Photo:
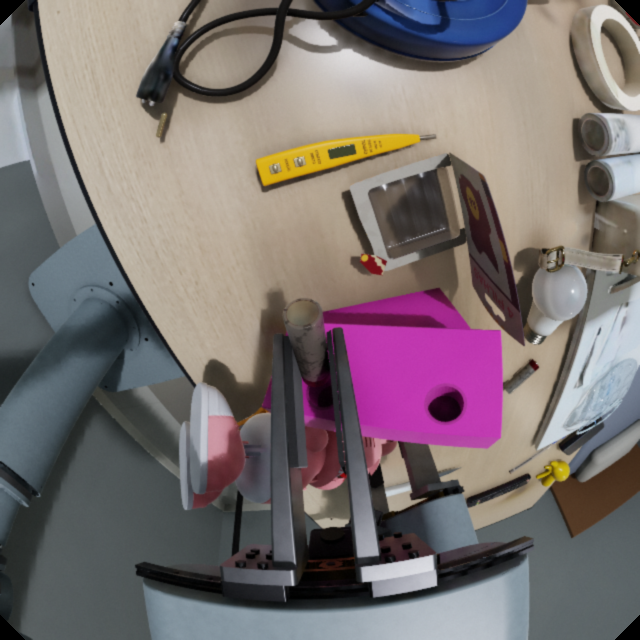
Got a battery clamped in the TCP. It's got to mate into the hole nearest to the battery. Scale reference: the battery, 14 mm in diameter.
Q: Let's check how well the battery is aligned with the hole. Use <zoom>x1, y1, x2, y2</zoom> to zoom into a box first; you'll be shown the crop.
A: <zoom>210, 300, 340, 430</zoom>
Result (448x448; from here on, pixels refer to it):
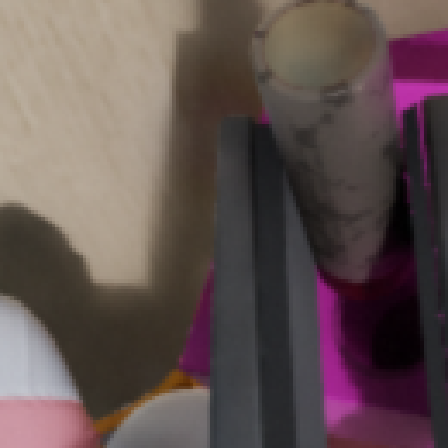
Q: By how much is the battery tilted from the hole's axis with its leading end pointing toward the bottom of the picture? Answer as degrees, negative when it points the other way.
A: 2
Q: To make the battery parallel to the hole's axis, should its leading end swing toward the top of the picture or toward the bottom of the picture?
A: up
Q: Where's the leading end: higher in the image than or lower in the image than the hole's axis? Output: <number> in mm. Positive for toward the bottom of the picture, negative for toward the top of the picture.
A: -4.6
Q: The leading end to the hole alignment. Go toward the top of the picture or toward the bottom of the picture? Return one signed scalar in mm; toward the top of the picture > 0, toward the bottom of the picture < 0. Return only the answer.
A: -4.6
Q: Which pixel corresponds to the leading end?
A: (366,260)
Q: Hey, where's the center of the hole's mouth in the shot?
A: (395,314)
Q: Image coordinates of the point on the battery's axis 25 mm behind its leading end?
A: (346,170)
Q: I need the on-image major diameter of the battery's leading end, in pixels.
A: 96 px
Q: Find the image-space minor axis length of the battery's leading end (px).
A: 85 px
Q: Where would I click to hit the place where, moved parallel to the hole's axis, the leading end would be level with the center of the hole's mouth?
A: (389,287)
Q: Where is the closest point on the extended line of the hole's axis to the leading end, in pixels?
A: (372,289)
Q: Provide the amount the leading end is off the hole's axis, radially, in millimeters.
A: 4.7 mm
